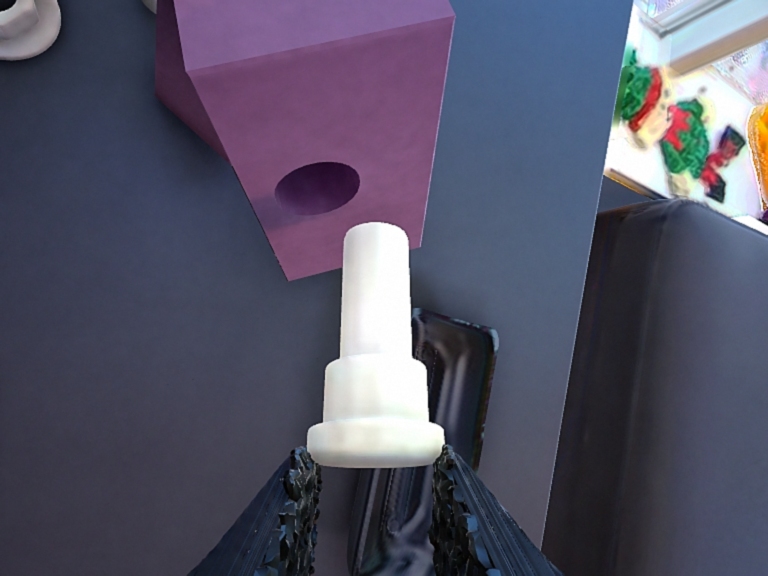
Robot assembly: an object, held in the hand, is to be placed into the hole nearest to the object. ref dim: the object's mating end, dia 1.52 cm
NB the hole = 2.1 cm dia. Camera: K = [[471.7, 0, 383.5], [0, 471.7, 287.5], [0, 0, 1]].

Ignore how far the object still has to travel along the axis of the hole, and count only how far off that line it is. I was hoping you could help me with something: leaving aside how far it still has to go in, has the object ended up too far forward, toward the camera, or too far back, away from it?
back

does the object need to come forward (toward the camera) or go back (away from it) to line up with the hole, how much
forward, 3 mm

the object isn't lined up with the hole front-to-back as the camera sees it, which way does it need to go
forward, toward the camera

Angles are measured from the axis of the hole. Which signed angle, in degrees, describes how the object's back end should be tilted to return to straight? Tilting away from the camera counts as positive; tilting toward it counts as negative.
+4°

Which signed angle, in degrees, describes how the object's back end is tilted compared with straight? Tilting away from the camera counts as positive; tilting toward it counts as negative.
-4°

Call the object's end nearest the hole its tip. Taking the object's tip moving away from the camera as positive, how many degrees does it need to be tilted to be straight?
-4°

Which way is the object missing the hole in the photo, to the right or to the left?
It's missing it to the right.

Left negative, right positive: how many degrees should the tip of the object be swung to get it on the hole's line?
-15°

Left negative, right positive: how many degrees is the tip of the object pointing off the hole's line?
15°

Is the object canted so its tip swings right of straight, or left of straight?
Right
